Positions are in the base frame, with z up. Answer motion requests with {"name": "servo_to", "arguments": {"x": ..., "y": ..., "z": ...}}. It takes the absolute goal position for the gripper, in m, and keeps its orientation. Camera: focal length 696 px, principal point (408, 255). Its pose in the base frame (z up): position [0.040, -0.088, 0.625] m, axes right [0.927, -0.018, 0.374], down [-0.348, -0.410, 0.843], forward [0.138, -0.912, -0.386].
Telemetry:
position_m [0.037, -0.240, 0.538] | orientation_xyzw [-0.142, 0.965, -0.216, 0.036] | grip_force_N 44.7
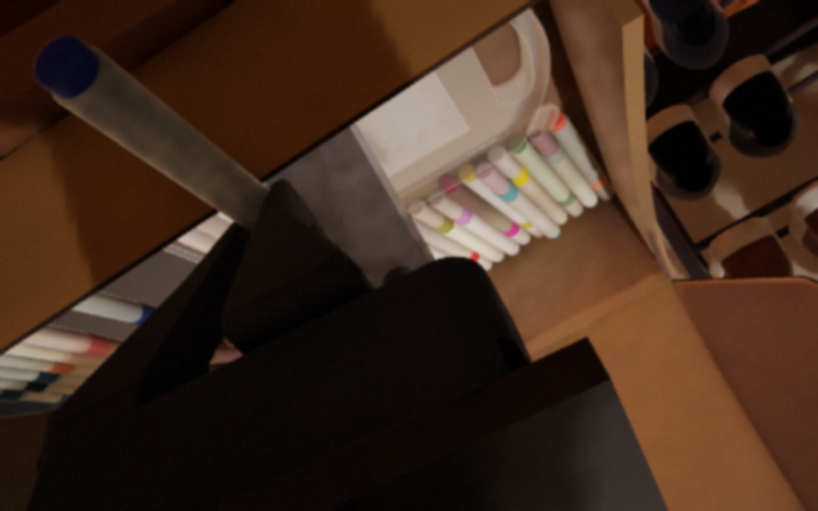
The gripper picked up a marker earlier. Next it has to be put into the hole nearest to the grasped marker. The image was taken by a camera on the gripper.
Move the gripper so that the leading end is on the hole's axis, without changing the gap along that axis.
{"name": "servo_to", "arguments": {"x": 0.044, "y": -0.237, "z": 0.538}}
